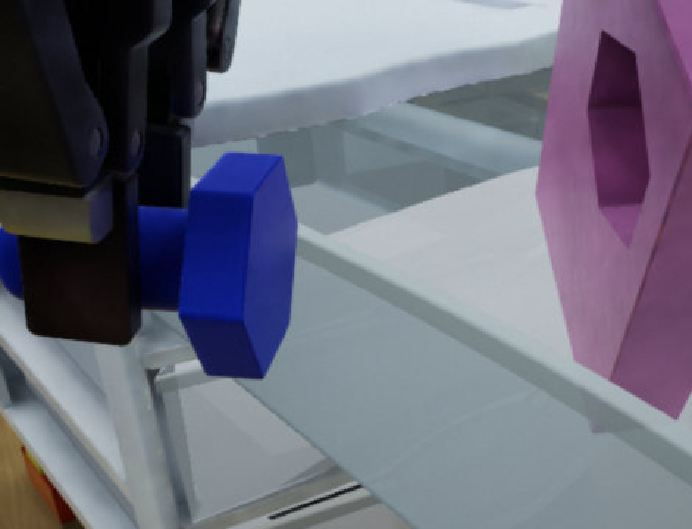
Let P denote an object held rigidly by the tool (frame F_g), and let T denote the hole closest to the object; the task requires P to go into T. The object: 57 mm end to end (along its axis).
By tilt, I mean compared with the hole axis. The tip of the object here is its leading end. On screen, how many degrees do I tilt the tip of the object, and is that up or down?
9°, up

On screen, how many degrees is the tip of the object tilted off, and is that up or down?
9°, down

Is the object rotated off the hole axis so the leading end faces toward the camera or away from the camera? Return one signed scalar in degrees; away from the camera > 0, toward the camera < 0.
-8

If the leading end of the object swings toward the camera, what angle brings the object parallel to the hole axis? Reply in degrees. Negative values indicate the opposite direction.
-8

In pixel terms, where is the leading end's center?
(273, 266)

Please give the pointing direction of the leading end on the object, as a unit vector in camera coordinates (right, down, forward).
[1.00, 0.06, -0.02]

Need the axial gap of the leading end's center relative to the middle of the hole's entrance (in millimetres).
79 mm

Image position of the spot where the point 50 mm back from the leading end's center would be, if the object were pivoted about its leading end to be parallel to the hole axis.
(36, 289)

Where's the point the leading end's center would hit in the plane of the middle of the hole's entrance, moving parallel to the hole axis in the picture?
(622, 232)

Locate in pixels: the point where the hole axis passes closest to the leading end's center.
(263, 168)
